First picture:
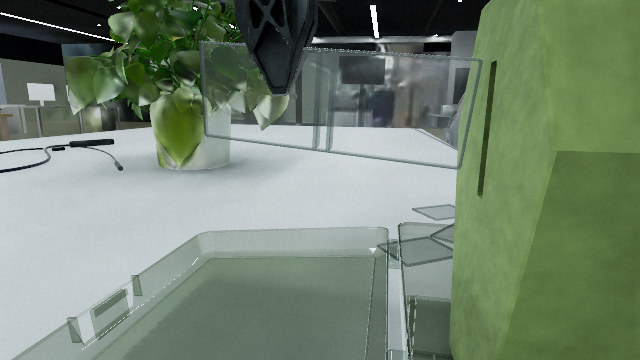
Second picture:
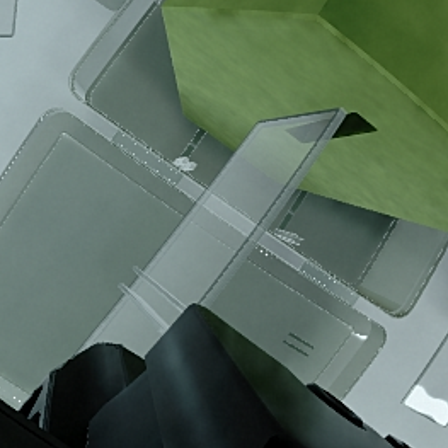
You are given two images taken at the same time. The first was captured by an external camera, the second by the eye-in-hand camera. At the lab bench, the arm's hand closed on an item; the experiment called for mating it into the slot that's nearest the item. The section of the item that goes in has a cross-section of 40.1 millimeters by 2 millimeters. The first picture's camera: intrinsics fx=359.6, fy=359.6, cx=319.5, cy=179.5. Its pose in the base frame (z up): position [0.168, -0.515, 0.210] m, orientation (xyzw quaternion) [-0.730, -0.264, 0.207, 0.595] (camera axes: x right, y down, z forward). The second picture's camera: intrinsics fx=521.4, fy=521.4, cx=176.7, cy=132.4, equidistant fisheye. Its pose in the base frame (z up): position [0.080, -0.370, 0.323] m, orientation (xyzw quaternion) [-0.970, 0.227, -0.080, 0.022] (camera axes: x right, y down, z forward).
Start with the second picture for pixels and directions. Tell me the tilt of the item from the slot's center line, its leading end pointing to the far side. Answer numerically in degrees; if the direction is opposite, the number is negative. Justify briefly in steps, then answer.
If it were straight, the item would be seen about 73° from end-on
It's seen about 67° from end-on
Its back end leans 73 - 67 = 6° to the near side, so its leading end points to the far side
Final answer: +6
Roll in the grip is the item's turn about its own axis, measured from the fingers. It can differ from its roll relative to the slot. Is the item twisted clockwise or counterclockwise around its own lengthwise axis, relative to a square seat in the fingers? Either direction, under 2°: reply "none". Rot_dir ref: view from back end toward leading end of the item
Clockwise
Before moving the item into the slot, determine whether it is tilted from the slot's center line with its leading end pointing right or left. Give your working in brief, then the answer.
Leading end at (296, 117)
50 mm back along its center line: (169, 287)
If it were straight, that would be at (179, 293)
The difference has a component of 10.7 px left
At about 4.41 px/mm, that's 10.7 / 4.41 = 2.4 mm
Its back end leans asin(2.4 / 50) = 3° that way, so its leading end points right
Final answer: Right
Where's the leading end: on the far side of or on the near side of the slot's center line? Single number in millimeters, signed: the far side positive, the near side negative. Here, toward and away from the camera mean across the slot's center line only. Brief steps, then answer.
The second picture: leading end at (296, 117), slot at (324, 130)
The first picture: leading end at (471, 117), slot at (486, 131)
Let g be the gap along the axis, d the offset away from the second picture's camera, and s the offset to the right in the second picture
s ≈ -7.6 mm
In the second picture it looks 1.0 mm out along the axis: 0.95 g + 0.31 d + 0.01 s = 1.0
In the first picture it looks -5.1 mm across the axis (down is positive): 0.98 d - 0.22 s = -5.1
Solving: g = 3.4 mm, d = -6.9 mm
Final answer: -6.9
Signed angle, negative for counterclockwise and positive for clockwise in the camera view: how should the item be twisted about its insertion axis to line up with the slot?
-8°
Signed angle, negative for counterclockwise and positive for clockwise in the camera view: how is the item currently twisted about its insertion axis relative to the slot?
8°
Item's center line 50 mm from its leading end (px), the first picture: (336, 103)
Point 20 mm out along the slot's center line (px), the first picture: (424, 130)
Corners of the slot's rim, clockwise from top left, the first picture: (491, 62), (497, 60), (482, 199), (477, 194)
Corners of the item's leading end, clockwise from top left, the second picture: (257, 120), (342, 106), (348, 113), (262, 125)
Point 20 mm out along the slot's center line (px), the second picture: (283, 195)
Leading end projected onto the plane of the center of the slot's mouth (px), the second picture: (303, 106)
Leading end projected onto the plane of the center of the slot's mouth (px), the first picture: (481, 117)
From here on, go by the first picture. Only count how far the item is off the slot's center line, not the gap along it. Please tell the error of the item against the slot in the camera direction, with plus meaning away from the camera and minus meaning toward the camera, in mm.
+9.0 mm
